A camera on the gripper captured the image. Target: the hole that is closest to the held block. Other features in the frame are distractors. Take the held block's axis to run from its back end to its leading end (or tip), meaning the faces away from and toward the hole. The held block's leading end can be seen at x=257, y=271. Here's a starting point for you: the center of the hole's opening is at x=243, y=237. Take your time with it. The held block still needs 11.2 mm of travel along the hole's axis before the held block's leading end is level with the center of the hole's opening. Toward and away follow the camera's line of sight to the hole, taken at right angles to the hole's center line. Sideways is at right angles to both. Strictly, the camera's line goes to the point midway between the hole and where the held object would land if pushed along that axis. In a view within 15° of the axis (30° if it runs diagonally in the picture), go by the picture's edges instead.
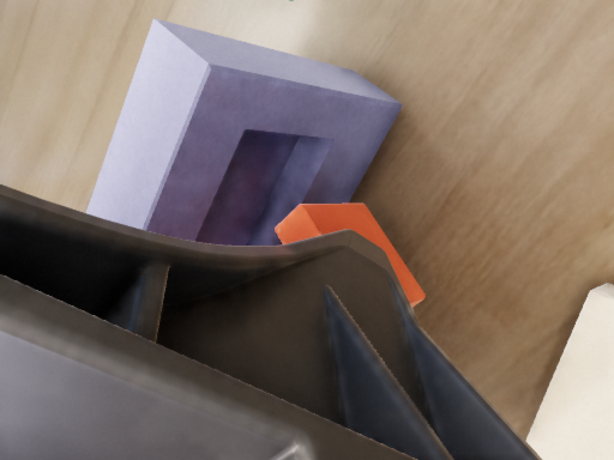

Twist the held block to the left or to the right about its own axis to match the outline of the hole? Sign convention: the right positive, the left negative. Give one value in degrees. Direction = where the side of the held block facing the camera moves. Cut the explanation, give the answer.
-4
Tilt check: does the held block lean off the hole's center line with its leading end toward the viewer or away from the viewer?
Toward
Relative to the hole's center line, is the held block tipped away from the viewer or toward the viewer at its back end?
Away
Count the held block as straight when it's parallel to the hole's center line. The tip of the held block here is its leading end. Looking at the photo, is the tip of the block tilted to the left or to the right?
To the right.
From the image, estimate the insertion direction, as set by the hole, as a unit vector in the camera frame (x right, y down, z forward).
[-0.63, -0.59, 0.50]
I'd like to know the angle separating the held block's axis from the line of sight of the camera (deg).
73
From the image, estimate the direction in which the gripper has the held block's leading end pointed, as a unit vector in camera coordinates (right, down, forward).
[-0.51, -0.81, 0.31]
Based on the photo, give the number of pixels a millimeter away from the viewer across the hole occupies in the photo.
2.0
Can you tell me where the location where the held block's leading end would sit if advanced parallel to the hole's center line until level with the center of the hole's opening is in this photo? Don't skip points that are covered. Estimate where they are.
x=233, y=245
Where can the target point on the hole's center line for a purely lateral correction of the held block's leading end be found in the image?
x=268, y=262
